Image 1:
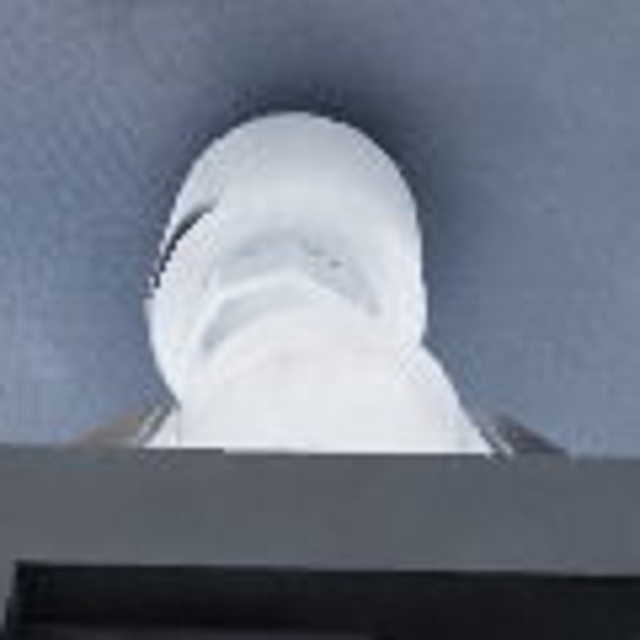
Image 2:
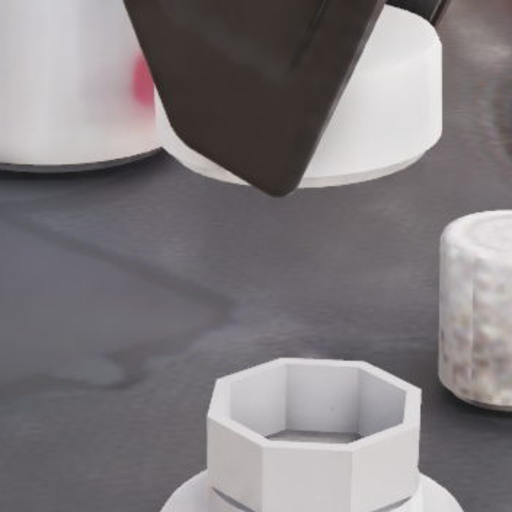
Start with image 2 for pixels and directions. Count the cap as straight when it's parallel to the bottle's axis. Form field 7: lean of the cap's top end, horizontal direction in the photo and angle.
Left, 2°
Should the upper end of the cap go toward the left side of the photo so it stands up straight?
No
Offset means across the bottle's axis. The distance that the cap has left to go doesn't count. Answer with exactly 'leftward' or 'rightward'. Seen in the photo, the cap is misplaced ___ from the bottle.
leftward
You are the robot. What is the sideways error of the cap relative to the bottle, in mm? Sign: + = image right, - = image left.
-2.0 mm
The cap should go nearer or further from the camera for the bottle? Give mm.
Nearer, 5.8 mm.
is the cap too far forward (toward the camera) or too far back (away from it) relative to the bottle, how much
too far back, 5.8 mm
